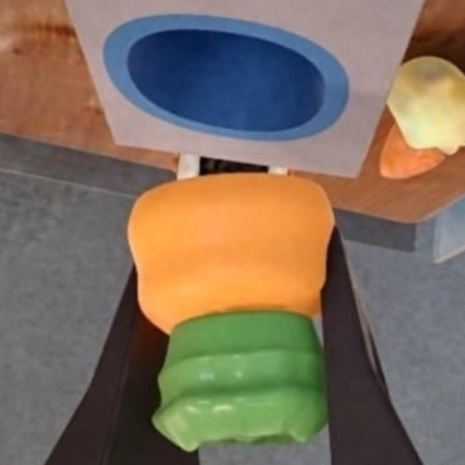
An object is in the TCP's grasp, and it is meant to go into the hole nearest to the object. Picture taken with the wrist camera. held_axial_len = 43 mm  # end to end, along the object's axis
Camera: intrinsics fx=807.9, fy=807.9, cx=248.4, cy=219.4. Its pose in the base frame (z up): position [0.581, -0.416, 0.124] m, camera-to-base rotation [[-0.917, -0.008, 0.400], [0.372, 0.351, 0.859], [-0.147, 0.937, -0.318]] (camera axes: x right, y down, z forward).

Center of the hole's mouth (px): (227, 85)
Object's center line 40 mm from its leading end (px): (244, 429)
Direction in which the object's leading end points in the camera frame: [-0.06, -0.95, 0.31]
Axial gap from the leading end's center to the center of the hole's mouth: 2.43 cm
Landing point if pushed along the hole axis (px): (250, 90)
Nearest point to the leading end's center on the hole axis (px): (206, 202)
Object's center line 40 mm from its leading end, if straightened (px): (194, 426)
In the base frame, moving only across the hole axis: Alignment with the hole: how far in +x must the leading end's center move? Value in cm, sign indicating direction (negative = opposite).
+0.40
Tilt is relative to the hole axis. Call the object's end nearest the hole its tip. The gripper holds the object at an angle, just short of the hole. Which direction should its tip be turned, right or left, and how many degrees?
Right, 12.2 degrees
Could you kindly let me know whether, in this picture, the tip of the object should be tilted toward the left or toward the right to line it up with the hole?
The tip should be tilted toward the right.
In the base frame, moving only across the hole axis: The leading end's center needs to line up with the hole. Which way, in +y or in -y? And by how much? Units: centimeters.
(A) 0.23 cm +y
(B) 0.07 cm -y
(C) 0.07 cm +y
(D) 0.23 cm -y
D
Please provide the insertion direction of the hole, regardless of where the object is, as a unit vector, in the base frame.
[0.00, 0.00, -1.00]
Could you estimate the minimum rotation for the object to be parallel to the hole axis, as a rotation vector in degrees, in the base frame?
[5, 11, 0]
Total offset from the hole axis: 0.46 cm
